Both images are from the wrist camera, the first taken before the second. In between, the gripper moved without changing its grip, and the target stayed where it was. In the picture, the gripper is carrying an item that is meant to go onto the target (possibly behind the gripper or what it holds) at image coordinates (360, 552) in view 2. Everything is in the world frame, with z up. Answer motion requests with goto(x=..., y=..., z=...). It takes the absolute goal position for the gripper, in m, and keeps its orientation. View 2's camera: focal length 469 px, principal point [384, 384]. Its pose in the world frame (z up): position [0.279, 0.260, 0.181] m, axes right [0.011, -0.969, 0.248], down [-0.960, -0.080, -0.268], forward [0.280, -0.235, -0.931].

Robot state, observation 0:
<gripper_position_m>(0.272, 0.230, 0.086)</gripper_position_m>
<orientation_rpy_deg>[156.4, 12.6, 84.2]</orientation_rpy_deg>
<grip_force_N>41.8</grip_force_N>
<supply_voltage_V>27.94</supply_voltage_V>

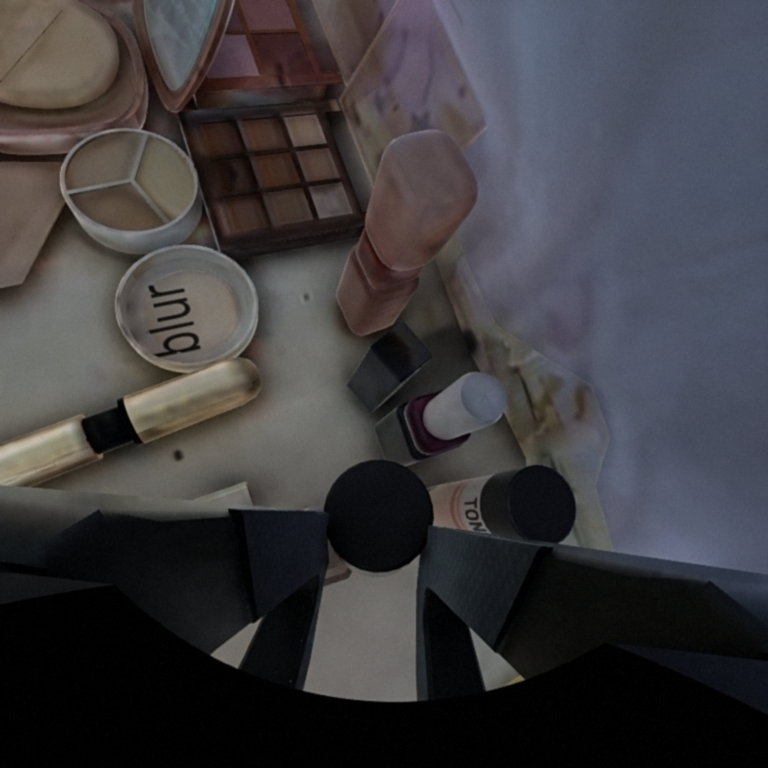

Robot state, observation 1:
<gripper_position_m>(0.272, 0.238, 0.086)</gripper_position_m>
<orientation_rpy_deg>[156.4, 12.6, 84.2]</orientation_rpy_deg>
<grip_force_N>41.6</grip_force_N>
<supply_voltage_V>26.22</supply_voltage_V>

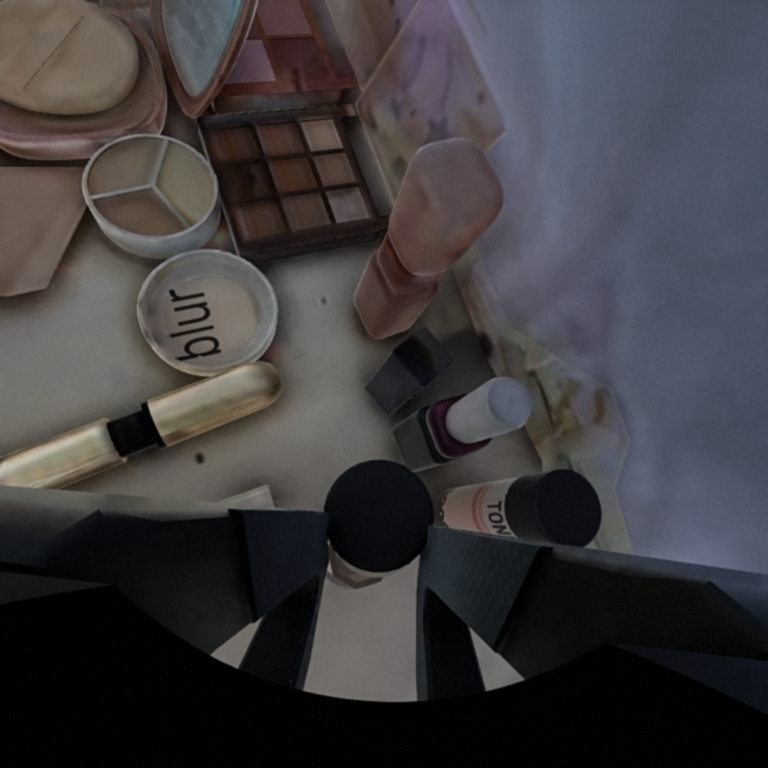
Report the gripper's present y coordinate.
0.238

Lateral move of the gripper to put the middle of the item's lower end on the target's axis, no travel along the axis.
goto(x=0.266, y=0.239, z=0.086)
